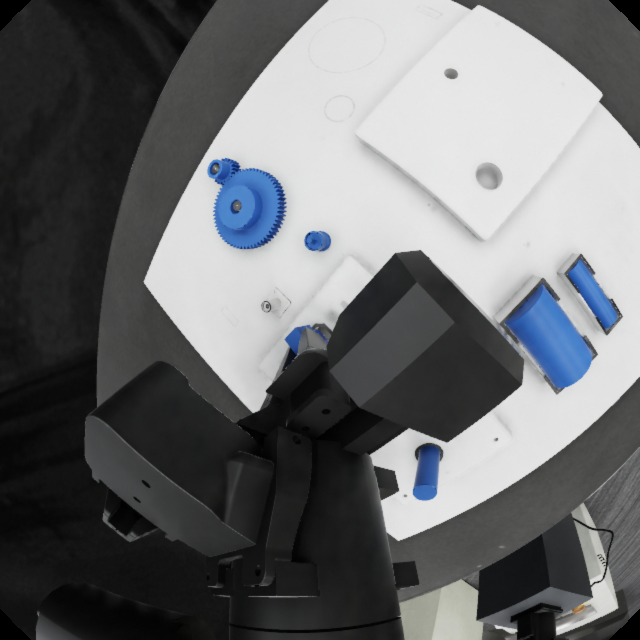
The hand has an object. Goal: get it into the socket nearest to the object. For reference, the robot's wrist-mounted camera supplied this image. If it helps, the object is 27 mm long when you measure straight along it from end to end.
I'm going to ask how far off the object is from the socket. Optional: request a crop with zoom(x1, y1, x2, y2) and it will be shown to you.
zoom(290, 290, 390, 390)
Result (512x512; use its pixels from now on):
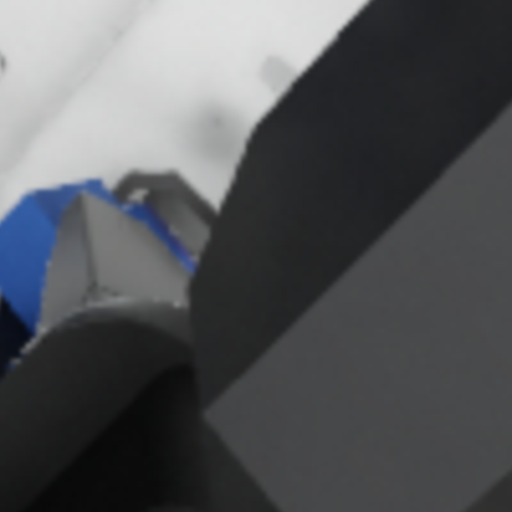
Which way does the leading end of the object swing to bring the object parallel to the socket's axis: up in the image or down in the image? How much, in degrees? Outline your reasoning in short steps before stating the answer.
Leading end at (159, 256)
10 mm back along its center line: (120, 268)
If it were straight, that would be at (130, 278)
The difference has a component of 8.5 px up in the image
At about 7.37 px/mm, that's 8.5 / 7.37 = 1.2 mm
Its tail end leans asin(1.2 / 10) = 7° that way, so its leading end points down in the image
=> 7° up
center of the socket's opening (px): (178, 243)
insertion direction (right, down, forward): [0.37, -0.22, 0.90]
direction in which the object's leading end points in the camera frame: [0.50, -0.09, 0.86]
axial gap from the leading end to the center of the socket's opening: 3.5 mm
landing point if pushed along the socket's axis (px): (168, 249)
